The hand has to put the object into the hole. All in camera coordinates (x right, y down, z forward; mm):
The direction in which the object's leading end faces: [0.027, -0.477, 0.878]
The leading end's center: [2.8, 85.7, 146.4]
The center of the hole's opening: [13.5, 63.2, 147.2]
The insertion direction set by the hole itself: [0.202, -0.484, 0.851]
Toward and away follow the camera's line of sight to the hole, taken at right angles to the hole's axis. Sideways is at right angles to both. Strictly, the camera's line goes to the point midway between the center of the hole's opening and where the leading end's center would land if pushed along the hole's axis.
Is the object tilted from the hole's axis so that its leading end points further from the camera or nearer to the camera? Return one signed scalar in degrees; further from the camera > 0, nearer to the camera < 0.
2

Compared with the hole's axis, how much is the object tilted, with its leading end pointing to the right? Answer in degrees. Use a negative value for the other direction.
-10

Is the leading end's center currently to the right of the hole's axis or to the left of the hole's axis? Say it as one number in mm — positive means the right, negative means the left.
-7

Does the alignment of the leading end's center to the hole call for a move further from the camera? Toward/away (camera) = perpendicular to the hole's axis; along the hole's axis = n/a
No
